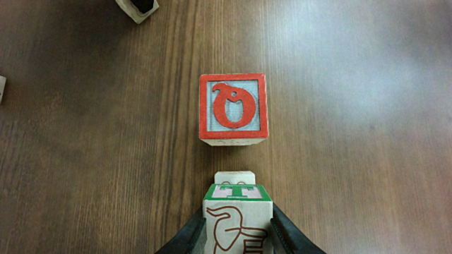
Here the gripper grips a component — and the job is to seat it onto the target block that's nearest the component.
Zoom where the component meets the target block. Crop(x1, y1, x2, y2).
crop(180, 150, 280, 250)
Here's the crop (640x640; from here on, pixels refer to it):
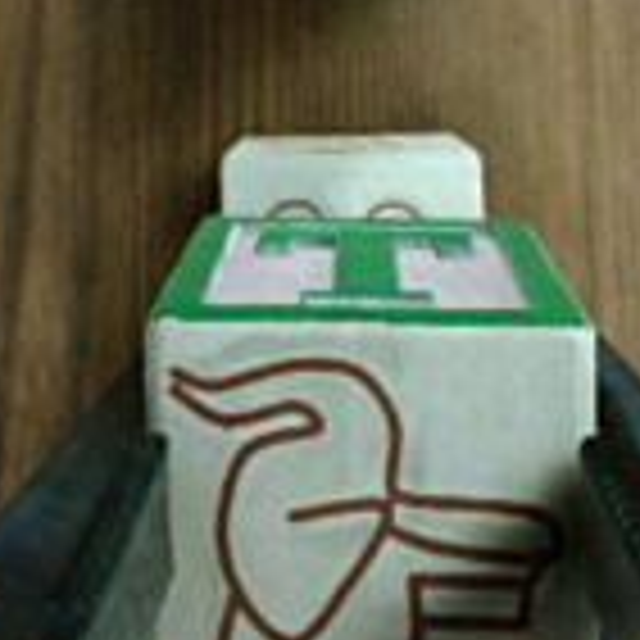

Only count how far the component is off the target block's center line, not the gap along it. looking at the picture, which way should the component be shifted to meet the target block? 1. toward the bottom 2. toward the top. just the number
2

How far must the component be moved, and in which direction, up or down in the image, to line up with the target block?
2.8 mm up

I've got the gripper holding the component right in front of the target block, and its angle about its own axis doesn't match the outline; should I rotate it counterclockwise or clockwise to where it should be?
Rotate it 2° counterclockwise.

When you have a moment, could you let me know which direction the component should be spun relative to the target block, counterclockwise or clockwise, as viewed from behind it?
Counterclockwise

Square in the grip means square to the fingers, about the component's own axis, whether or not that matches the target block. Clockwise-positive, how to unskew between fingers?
-2°

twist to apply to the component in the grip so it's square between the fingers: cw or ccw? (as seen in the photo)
ccw

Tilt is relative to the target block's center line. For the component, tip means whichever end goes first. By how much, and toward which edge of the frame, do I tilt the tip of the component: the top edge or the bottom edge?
5° toward the bottom edge

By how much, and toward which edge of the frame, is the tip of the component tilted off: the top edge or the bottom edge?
5° toward the top edge
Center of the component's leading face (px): (363, 386)
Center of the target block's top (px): (354, 292)
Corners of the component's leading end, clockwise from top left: (202, 213), (527, 218), (531, 566), (198, 556)
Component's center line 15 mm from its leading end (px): (365, 460)
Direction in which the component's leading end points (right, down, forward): [0.05, 0.09, 0.99]
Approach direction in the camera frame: [0.03, 0.17, 0.99]

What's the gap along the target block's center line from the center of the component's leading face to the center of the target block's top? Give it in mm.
Unclear when looking along the axis: about 23 to 37 mm. A side view would settle it.
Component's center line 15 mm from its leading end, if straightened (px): (369, 444)
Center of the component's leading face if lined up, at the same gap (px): (359, 353)
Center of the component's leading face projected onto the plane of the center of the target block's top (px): (357, 319)
